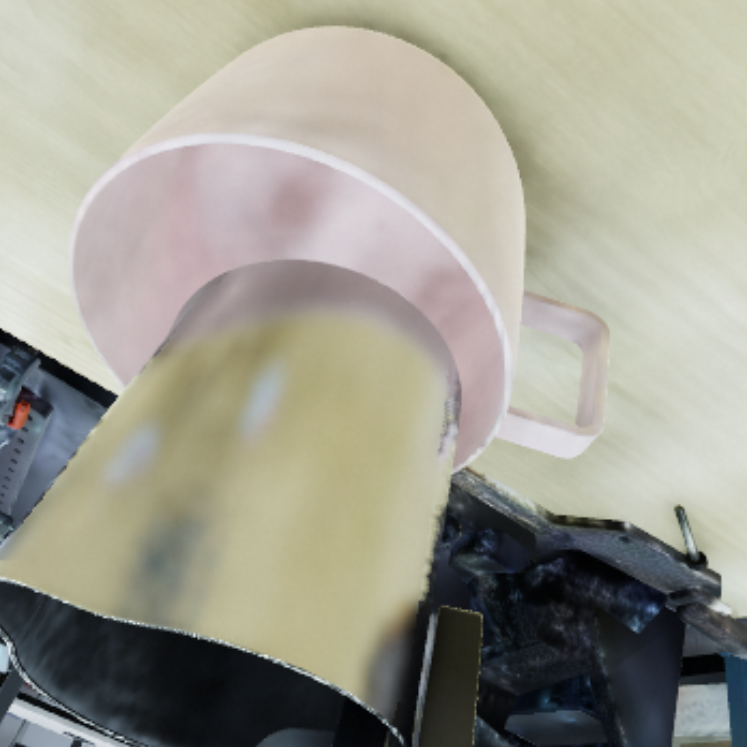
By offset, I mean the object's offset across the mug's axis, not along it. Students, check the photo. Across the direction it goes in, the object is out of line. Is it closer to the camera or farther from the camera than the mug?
Closer
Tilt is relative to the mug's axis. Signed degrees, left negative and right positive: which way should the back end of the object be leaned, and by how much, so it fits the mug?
-3°
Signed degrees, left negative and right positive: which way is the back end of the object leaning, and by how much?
+3°
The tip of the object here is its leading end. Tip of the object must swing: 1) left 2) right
2
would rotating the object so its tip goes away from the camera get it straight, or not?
no
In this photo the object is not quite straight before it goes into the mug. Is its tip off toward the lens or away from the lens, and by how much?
Away from the lens, 8°
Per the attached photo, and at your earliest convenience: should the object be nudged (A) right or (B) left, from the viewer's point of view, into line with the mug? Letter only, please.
B
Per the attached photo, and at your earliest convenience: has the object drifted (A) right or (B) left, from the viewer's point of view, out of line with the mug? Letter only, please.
A
